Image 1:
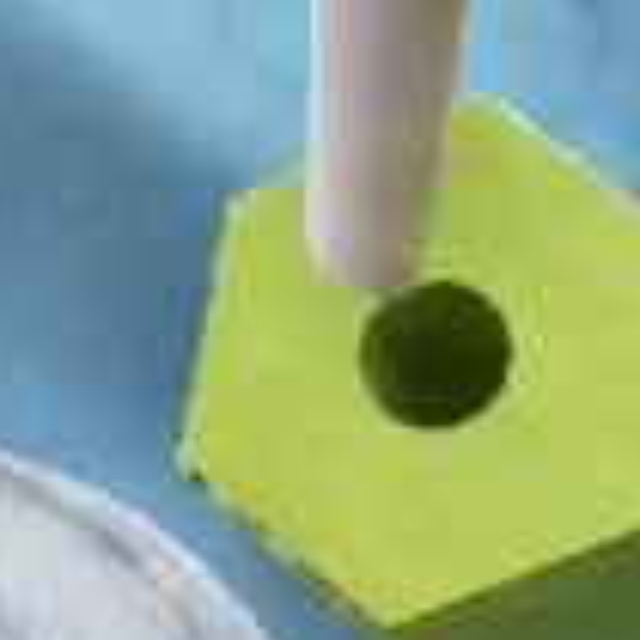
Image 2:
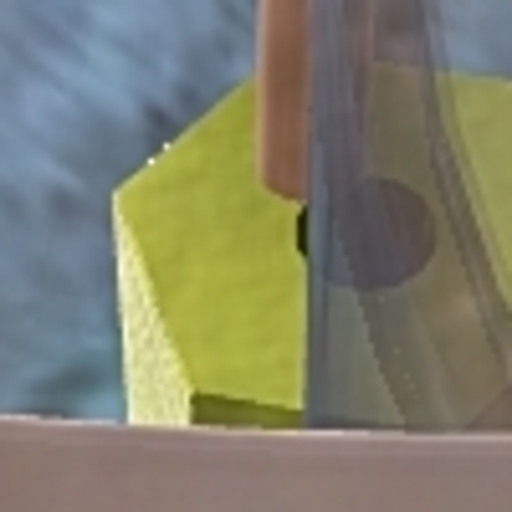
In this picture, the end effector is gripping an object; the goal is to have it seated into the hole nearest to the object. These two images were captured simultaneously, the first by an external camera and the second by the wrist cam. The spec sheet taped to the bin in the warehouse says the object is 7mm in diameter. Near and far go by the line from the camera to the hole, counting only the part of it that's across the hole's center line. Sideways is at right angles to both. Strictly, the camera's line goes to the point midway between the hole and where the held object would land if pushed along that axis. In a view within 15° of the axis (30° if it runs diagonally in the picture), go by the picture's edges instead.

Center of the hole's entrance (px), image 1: (434, 355)
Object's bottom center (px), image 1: (370, 240)
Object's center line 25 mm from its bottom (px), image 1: (386, 60)
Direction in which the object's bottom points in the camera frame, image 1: [0.02, 0.21, 0.98]
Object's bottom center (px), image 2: (311, 172)
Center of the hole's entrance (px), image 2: (366, 232)
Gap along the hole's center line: 10.4 mm
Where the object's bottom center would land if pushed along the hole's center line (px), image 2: (308, 255)
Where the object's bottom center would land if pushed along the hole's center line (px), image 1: (402, 296)

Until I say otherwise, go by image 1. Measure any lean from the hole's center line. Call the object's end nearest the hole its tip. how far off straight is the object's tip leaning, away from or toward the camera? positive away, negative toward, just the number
+6°

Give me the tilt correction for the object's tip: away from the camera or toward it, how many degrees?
Toward the camera, 6°

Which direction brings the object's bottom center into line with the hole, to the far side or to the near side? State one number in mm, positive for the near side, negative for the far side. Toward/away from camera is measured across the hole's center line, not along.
4.2

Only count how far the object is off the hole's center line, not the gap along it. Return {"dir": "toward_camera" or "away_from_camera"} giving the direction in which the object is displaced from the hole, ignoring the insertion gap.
{"dir": "away_from_camera"}

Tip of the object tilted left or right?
Left

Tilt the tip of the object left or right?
Right

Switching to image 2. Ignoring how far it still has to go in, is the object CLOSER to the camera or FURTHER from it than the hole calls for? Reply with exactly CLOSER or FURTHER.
CLOSER
